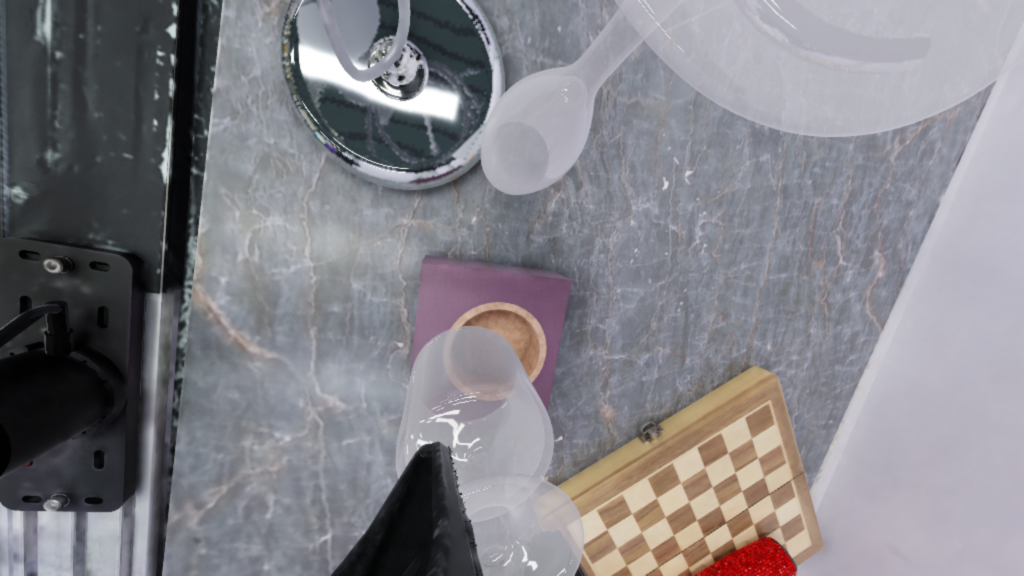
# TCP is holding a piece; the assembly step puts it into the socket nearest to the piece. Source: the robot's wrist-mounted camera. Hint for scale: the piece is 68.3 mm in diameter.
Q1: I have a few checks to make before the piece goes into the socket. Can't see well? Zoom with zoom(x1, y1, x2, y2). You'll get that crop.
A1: zoom(280, 216, 640, 576)
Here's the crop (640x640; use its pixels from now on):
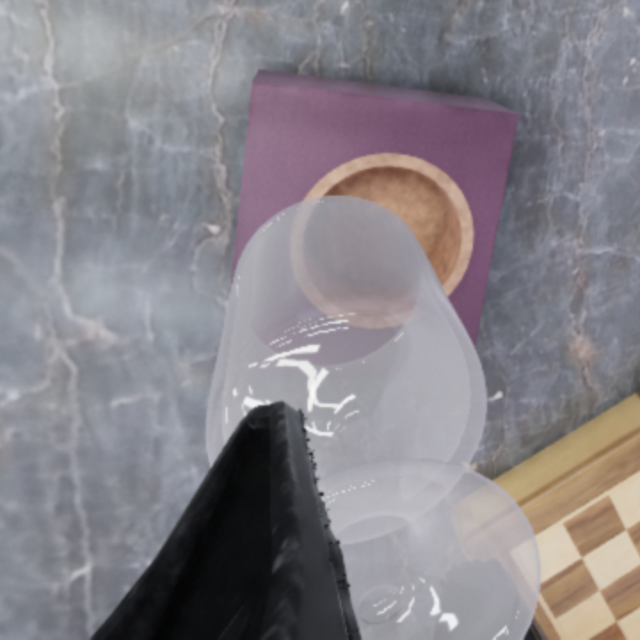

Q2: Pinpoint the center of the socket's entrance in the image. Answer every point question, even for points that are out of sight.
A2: (384,243)

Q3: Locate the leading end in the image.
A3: (333,285)

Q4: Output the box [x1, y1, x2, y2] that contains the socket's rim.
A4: [303, 166, 461, 316]

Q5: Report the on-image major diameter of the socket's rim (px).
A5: 162 px

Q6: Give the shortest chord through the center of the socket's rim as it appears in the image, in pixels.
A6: 147 px

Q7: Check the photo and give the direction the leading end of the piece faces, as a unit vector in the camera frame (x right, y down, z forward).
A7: [-0.21, -0.22, 0.95]

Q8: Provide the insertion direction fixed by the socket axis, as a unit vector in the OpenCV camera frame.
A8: [-0.20, -0.20, 0.96]

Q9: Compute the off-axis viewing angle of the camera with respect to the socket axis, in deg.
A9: 25 deg

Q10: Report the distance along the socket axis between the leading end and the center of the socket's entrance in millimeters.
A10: 40.1 mm

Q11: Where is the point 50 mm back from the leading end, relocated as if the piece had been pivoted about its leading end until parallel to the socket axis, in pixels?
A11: (345,372)

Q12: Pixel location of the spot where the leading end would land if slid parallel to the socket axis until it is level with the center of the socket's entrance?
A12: (326,241)

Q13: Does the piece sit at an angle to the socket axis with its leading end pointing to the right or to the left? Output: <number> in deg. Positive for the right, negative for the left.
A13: 0

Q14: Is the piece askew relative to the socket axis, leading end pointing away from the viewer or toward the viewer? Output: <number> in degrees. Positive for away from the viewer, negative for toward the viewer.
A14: -1

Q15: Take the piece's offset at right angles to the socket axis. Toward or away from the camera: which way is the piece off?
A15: Toward the camera

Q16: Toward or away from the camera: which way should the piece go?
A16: Away from the camera
